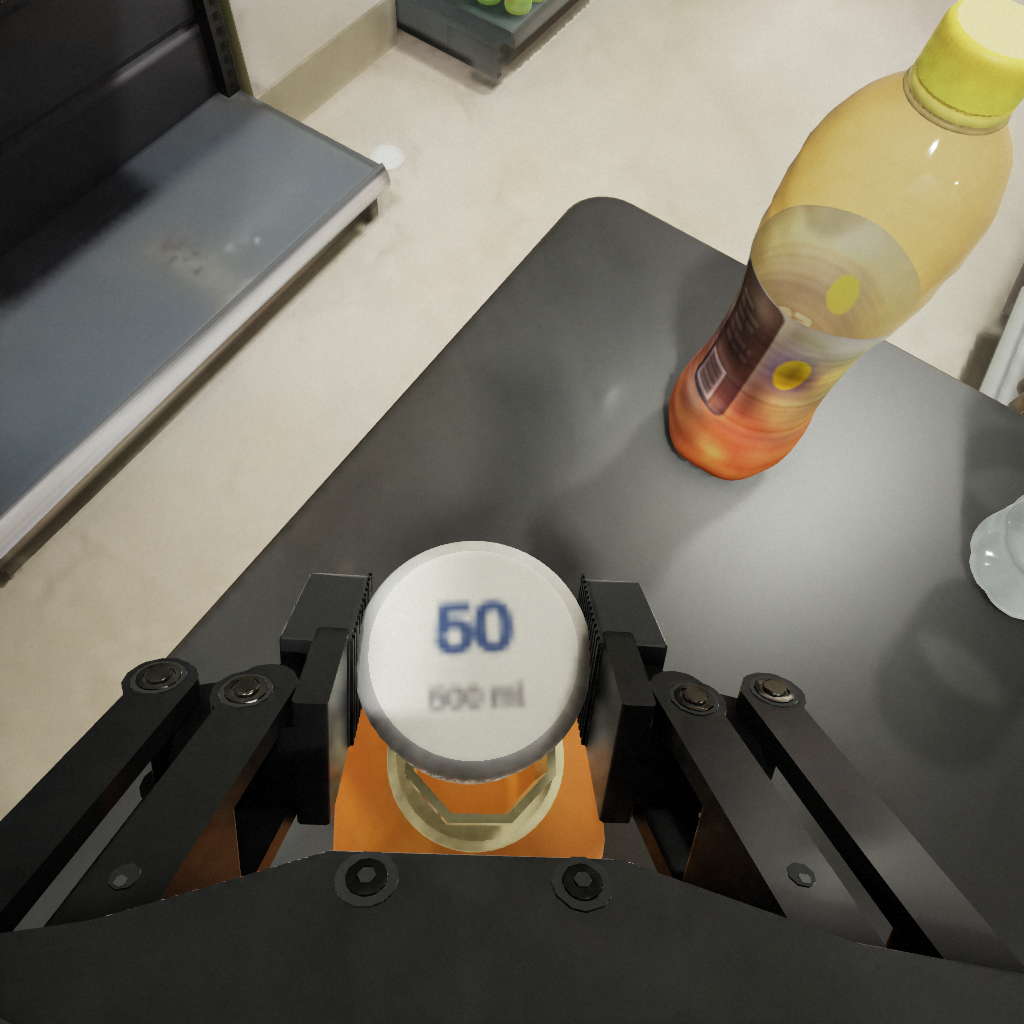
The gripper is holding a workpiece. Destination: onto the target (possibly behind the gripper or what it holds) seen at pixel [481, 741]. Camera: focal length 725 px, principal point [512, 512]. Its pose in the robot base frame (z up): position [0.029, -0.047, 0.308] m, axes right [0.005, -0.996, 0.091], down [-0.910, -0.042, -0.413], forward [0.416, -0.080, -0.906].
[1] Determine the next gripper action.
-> Swing the workpiece's back end 3 degrees up in the image, pivoting on its leading end. Move the workpiece 2 mm right and 9 mm down in the image. Then slide it straight on.
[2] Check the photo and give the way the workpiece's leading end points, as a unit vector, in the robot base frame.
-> [0.05, -0.02, -1.00]
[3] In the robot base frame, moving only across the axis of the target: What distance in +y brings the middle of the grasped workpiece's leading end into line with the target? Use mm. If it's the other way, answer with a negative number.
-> -2
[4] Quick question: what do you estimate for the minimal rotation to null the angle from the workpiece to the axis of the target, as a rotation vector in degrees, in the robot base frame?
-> [1, 3, 0]
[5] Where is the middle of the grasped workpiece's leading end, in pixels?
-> [472, 675]
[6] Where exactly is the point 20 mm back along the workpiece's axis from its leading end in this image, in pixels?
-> [474, 651]
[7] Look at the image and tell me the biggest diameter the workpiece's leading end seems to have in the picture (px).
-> 208 px
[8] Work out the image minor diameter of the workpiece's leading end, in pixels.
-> 204 px
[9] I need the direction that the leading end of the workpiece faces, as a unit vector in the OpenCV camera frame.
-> [-0.07, 0.36, 0.93]
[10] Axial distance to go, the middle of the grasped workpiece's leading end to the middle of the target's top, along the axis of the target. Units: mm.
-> Hard to tell when looking along the axis: probably 5 to 19 mm. A side view would help.
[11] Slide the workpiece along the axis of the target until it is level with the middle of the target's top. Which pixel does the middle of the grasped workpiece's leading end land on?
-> [469, 687]
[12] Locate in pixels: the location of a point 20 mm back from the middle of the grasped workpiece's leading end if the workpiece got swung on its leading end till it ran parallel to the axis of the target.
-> [478, 643]
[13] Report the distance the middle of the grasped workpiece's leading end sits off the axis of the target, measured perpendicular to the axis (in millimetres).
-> 9 mm
